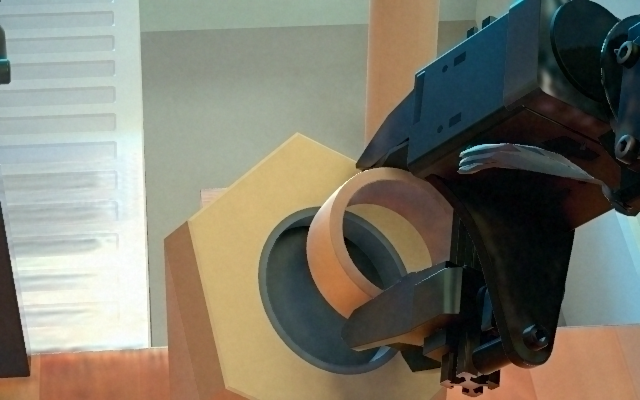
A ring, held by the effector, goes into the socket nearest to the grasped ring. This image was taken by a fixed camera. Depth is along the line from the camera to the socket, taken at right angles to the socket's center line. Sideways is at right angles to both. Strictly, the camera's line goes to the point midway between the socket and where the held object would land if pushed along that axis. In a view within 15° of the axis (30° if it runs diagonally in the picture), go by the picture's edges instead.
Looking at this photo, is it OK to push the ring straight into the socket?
Not yet. Swing the ring's rear end 5.4° toward the bottom of the picture, pivoting on its leading end. Shift the ring 0.7 mm toward the bottom of the picture and 8.8 mm nearer to the camera. Then guide it straight in.
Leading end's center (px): (376, 260)
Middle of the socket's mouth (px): (337, 289)
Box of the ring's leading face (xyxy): [306, 190, 444, 332]
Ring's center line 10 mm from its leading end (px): (392, 245)
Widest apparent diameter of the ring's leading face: 154 px
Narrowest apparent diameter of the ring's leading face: 126 px
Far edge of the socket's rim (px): (391, 254)
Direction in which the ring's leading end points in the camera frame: [-0.40, 0.41, 0.82]
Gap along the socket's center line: 9.5 mm
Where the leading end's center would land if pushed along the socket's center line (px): (358, 272)
